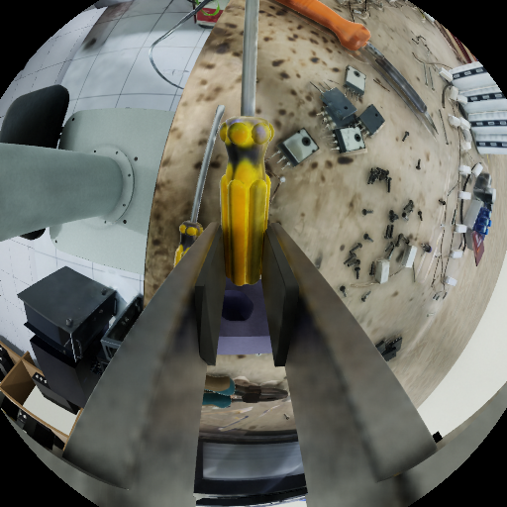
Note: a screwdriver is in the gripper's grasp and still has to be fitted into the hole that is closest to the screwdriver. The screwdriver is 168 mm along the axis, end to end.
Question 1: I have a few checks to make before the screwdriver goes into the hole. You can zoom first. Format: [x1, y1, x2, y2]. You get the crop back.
[120, 80, 400, 360]
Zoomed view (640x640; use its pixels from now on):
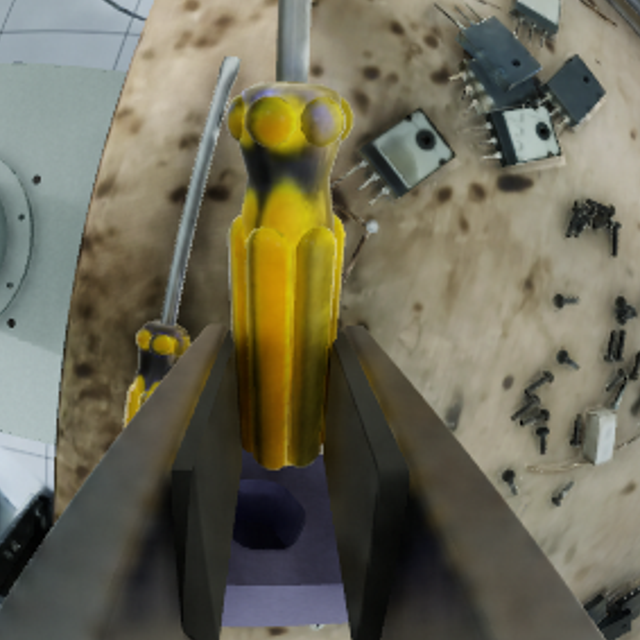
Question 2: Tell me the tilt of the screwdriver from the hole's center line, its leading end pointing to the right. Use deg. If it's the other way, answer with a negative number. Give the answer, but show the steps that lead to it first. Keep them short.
Leading end at (283, 447)
50 mm back along its center line: (287, 213)
If it were straight, that would be at (357, 223)
The difference has a component of 69.1 px to the left
At about 6.31 px/mm, that's 69.1 / 6.31 = 11.0 mm
Its back end leans asin(11.0 / 50) = 13° that way, so its leading end points to the right
So: 13
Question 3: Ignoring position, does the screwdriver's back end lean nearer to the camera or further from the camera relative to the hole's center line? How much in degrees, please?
Nearer, 3°
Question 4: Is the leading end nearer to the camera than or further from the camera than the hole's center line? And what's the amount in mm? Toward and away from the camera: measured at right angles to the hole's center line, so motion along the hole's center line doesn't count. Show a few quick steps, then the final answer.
Leading end at (283, 447), hole at (261, 512)
Gap along the axis ≈ 10.8 mm
Pushed straight in, it lands at (272, 479)
Its miss has a component of 34.7 px further from the camera
Scale that way ≈ 3.35 px/mm
Offset = 34.7 / 3.35 = 10.4 mm
So: Further, 10.4 mm
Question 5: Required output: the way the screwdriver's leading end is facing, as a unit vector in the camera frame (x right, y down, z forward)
[-0.04, 0.79, 0.61]
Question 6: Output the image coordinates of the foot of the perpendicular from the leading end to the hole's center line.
(272, 480)
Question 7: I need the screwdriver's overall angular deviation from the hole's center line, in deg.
13°
